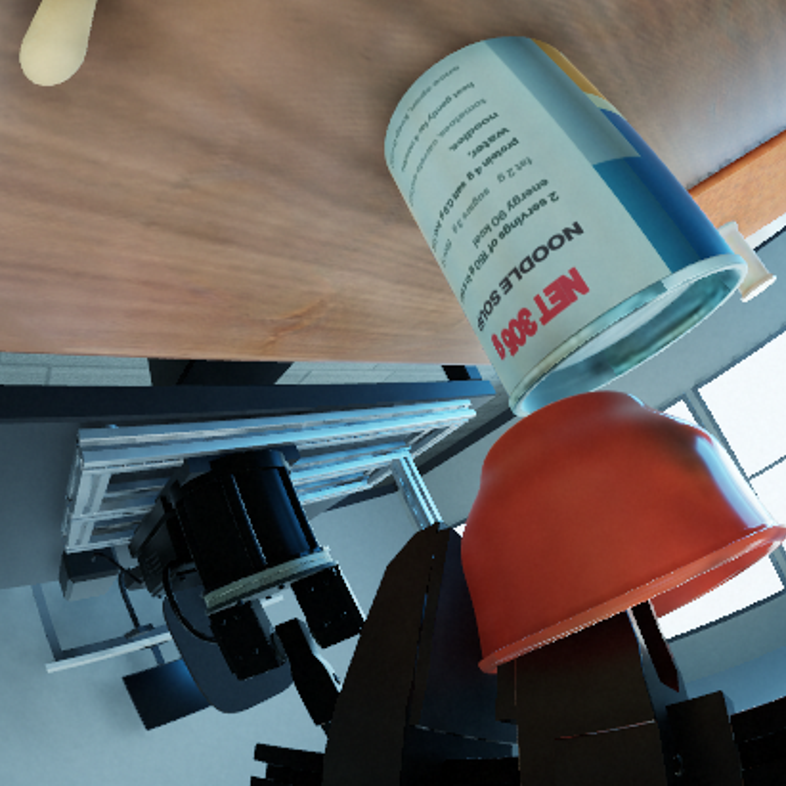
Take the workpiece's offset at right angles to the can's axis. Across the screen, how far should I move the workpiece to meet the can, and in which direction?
21.3 mm to the right
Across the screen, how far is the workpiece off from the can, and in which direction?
21.3 mm to the left
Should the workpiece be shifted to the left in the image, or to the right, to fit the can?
It should be shifted to the right.
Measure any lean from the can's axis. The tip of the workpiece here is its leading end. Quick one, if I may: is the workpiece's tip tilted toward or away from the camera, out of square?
Away
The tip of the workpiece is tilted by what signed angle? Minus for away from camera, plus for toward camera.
-23°
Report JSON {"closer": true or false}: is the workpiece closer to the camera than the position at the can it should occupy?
{"closer": true}
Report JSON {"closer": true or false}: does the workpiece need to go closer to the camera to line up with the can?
{"closer": false}
